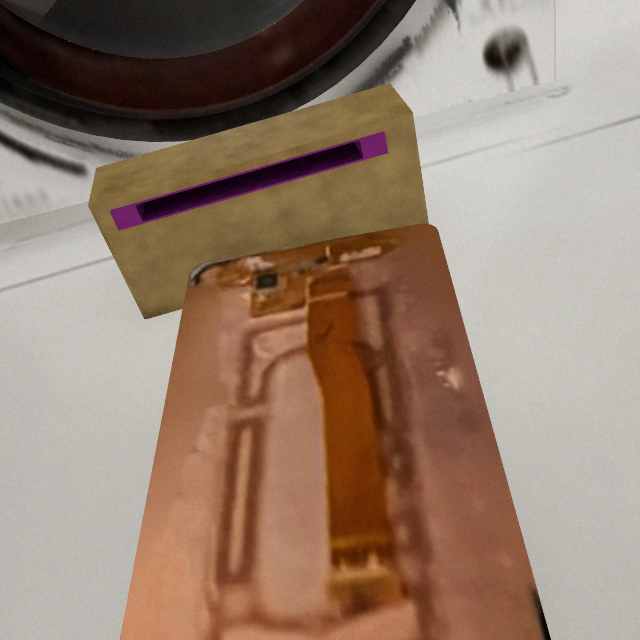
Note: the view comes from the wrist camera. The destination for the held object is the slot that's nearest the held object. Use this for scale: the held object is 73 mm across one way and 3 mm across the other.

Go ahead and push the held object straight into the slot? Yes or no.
No. Tilt the held object's tail end 9° to the right and 3° nearer to the camera, pivoting on its leading end. Shift the held object 13.4 mm to the left and 7.0 mm nearer to the camera. Then push it straight in.
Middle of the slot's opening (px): [250, 181]
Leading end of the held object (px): [311, 246]
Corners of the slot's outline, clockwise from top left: [135, 205], [359, 140], [363, 158], [142, 221]
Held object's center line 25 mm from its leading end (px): [313, 301]
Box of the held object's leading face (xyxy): [197, 221, 429, 270]
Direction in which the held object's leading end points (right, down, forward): [-0.03, -0.66, 0.75]
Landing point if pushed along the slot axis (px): [293, 190]
